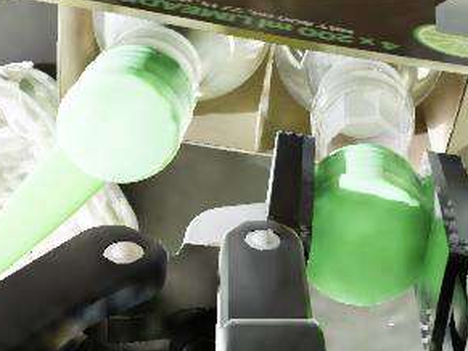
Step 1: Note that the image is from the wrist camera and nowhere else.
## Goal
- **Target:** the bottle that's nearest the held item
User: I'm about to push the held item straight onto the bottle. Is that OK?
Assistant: Not yet. Tilt the held item's tail end 5 deg further from the camera, pivoting on its leading end. Move the held item 0.0022 m nearer to the camera. Then slide it straight on.
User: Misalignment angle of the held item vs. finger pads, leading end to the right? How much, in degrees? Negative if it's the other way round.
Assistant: 0
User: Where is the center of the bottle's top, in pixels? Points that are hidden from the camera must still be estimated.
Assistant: (364, 156)
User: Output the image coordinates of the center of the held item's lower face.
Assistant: (362, 201)
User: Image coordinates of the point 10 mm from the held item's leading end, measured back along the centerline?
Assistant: (364, 225)
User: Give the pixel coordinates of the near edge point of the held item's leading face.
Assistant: (360, 143)
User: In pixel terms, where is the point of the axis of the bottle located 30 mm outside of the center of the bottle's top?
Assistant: (366, 235)
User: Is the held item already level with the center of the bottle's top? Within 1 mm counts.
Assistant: No
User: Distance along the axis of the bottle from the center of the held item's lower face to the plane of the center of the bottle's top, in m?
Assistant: 0.0148 m
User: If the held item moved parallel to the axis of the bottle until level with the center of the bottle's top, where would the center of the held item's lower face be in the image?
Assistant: (361, 165)
